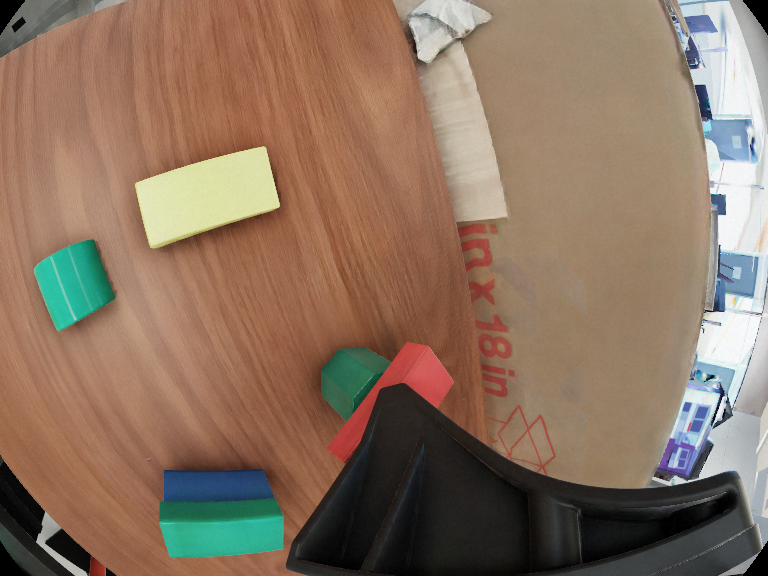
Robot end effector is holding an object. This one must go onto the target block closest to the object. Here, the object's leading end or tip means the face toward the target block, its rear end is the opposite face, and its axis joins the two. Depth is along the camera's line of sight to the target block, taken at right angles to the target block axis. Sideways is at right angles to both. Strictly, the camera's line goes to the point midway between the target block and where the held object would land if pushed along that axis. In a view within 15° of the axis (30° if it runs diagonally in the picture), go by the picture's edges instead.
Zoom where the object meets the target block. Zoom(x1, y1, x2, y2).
zoom(270, 290, 470, 490)
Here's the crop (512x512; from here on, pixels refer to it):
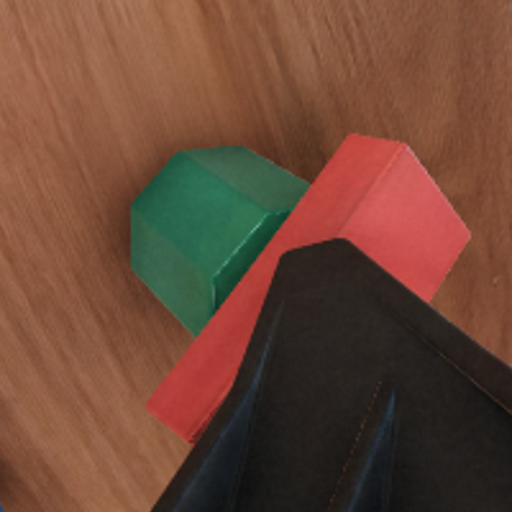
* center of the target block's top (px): (299, 297)
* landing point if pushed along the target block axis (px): (274, 291)
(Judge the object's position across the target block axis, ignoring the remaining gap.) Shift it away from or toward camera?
Away
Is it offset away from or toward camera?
Toward
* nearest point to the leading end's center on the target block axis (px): (319, 313)
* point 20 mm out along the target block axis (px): (362, 345)
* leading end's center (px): (294, 306)
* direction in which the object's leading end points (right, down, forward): [-0.62, -0.01, 0.78]
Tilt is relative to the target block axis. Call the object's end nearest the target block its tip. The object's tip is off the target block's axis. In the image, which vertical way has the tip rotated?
Down
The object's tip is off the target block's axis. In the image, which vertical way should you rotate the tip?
Up
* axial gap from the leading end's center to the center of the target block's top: 7 mm
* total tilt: 9°
